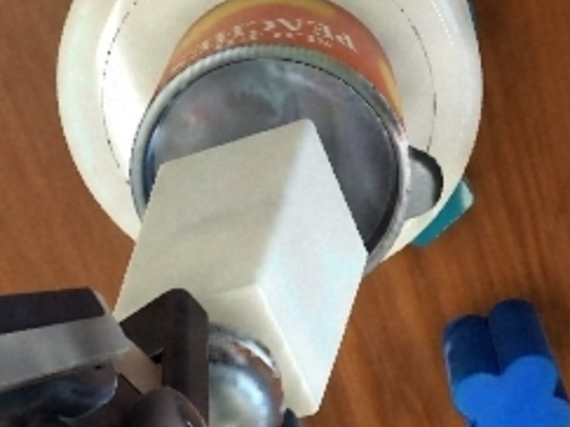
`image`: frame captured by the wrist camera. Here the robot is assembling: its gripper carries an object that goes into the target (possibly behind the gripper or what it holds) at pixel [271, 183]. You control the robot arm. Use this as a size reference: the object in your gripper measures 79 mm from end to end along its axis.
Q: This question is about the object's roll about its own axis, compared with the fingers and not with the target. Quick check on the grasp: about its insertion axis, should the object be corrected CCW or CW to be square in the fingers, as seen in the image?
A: CCW
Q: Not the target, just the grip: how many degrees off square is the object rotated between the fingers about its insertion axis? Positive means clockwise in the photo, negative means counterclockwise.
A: 14°
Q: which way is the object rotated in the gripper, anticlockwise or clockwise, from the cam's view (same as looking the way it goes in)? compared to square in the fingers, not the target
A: clockwise
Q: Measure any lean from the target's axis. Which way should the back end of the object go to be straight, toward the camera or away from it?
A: Toward the camera, by 5°.
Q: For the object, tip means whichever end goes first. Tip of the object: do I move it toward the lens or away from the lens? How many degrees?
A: Away from the lens, 5°
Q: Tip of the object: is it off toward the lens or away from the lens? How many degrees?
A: Toward the lens, 5°
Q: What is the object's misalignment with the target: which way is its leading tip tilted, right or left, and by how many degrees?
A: Right, 4 degrees
